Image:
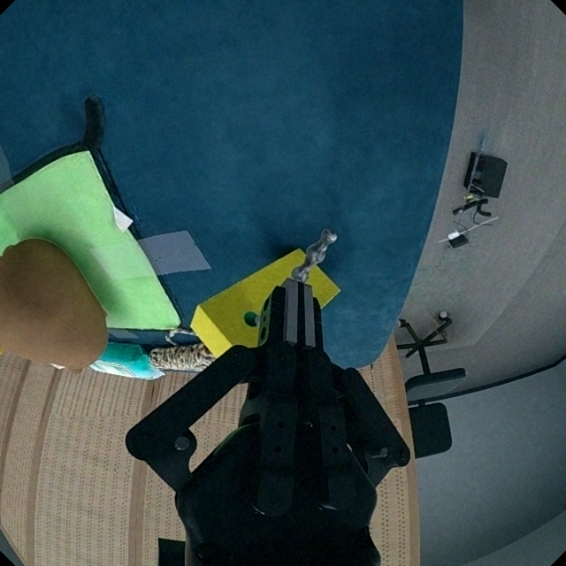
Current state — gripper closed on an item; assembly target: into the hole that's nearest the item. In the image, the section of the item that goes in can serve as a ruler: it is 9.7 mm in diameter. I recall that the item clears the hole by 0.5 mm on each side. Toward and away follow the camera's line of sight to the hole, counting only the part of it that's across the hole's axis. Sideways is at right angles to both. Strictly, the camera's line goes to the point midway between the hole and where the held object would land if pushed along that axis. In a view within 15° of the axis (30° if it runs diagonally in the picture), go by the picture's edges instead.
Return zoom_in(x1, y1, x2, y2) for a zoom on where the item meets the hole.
zoom_in(220, 280, 320, 380)
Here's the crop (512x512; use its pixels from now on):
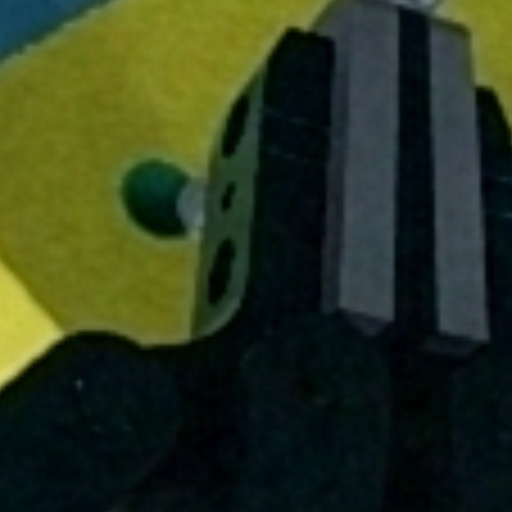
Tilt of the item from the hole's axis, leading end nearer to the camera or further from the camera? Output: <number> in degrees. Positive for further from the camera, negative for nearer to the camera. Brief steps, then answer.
If it were straight, the item would be seen about 36° from end-on
It's seen about 38° from end-on
Its back end leans 38 - 36 = 2° further from the camera, so its leading end points nearer to the camera
Answer: -2
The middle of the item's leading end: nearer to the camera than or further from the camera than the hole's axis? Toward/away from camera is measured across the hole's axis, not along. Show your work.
Leading end at [211, 214], hole at [162, 200]
Gap along the axis ≈ 6.7 mm
Pushed straight in, it lands at [192, 237]
Its miss has a component of 11.5 px nearer to the camera
Scale that way ≈ 6.02 px/mm
Offset = 11.5 / 6.02 = 1.9 mm
Answer: nearer
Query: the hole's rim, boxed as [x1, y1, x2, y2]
[125, 165, 200, 235]
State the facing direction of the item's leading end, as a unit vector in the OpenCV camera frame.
[-0.44, 0.59, 0.68]
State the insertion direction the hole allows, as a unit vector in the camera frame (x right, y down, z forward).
[-0.43, 0.57, 0.70]
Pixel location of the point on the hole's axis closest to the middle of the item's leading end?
[180, 176]
